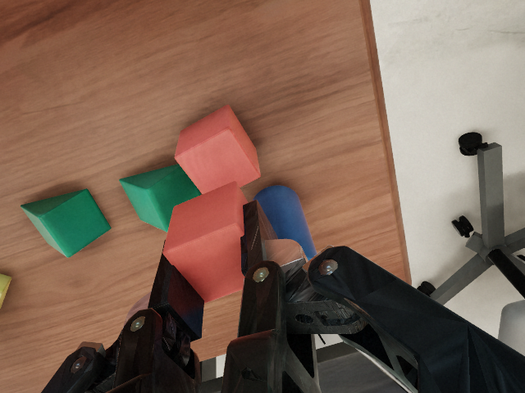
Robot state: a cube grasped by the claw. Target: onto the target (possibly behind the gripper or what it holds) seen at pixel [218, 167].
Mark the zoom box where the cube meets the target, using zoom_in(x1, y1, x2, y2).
zoom_in(120, 80, 340, 300)
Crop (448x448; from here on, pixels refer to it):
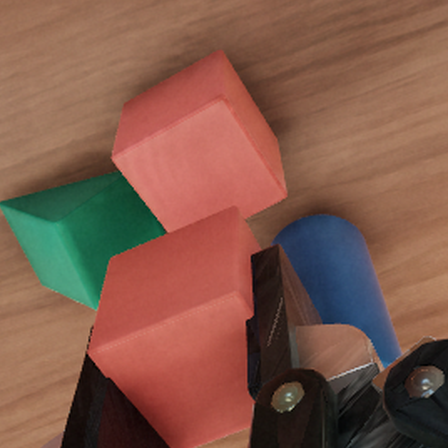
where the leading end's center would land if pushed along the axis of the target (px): (204, 223)
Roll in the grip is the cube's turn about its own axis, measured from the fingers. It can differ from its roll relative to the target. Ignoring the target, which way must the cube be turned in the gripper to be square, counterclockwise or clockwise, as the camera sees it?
It must be turned counterclockwise in the gripper.
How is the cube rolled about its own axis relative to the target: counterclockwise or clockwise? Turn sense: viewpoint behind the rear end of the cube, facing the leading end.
clockwise
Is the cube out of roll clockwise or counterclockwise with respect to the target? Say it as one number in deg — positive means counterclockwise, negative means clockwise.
-5
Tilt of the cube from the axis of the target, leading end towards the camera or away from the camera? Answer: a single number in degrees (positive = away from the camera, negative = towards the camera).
+1
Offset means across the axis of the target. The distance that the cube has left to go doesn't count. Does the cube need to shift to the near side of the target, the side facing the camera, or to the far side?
near
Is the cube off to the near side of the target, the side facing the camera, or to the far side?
far
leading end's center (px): (205, 283)
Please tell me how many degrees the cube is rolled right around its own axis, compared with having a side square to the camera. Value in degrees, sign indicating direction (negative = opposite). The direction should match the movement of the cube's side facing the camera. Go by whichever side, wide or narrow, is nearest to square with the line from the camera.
-27
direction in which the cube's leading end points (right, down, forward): [-0.09, -0.54, 0.84]
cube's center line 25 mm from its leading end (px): (204, 365)
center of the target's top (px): (201, 178)
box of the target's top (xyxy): [108, 93, 290, 253]
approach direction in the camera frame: [-0.10, -0.55, 0.83]
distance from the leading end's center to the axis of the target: 12 mm
